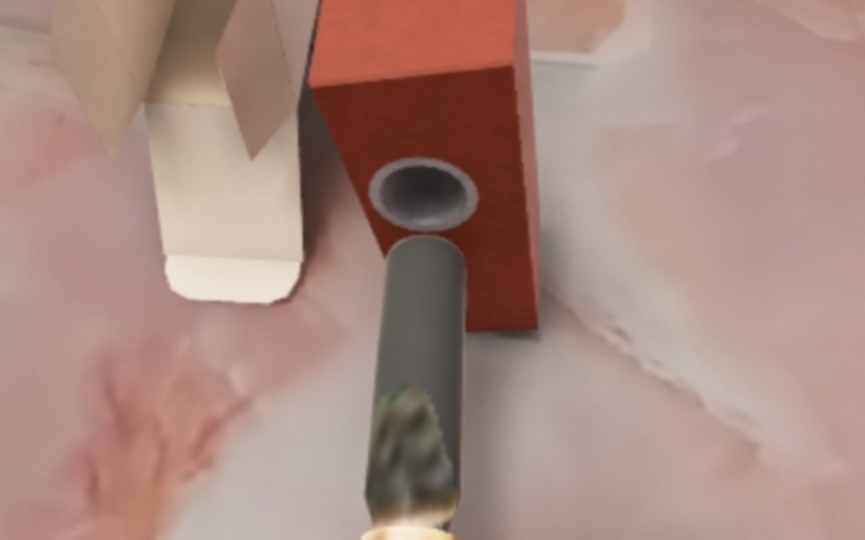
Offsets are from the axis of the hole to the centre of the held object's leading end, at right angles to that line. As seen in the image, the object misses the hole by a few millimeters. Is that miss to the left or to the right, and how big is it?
To the right, 2 mm
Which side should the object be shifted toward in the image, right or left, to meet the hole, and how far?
Left, 2 mm
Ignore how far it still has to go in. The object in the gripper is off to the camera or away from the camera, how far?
Away from the camera, 6 mm.
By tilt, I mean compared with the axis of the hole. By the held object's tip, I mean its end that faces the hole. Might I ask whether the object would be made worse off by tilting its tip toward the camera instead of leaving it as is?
No
